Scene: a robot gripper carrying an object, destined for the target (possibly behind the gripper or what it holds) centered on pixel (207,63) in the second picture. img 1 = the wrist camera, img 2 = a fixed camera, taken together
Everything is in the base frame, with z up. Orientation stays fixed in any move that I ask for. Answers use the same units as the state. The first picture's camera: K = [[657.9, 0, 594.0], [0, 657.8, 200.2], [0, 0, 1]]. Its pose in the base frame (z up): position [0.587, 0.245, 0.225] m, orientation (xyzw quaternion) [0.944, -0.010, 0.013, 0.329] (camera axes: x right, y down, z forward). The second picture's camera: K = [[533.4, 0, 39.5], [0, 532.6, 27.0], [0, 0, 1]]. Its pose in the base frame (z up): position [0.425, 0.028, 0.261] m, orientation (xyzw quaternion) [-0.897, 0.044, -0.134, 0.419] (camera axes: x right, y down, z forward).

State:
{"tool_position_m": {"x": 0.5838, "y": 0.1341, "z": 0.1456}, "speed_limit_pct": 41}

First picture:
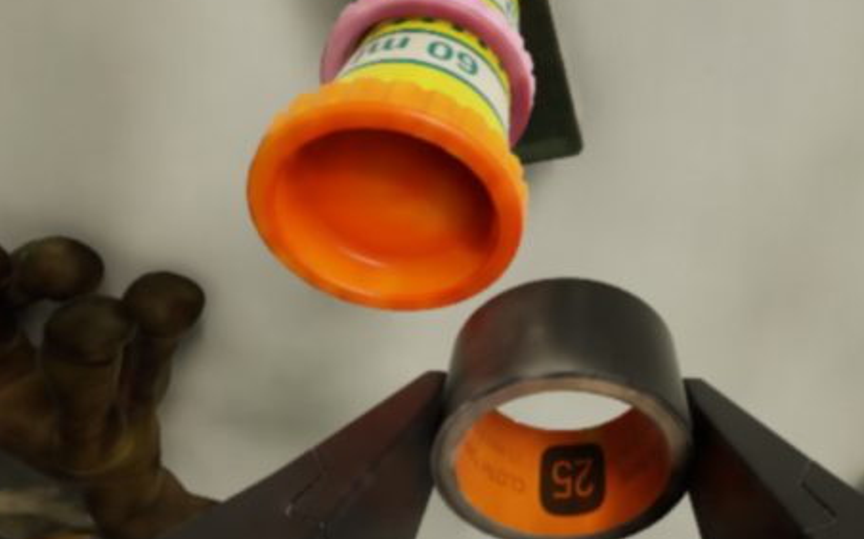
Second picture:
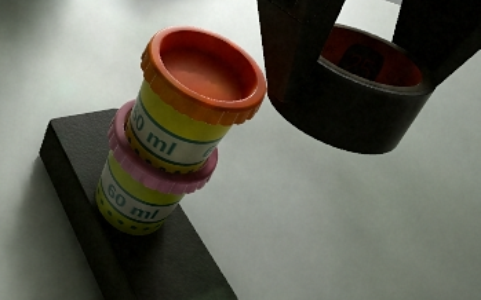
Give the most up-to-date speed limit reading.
41%
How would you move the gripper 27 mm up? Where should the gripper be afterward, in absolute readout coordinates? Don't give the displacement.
{"x": 0.5838, "y": 0.1341, "z": 0.1726}
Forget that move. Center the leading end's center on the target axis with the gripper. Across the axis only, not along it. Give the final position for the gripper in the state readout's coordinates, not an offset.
{"x": 0.5524, "y": 0.1673, "z": 0.1456}
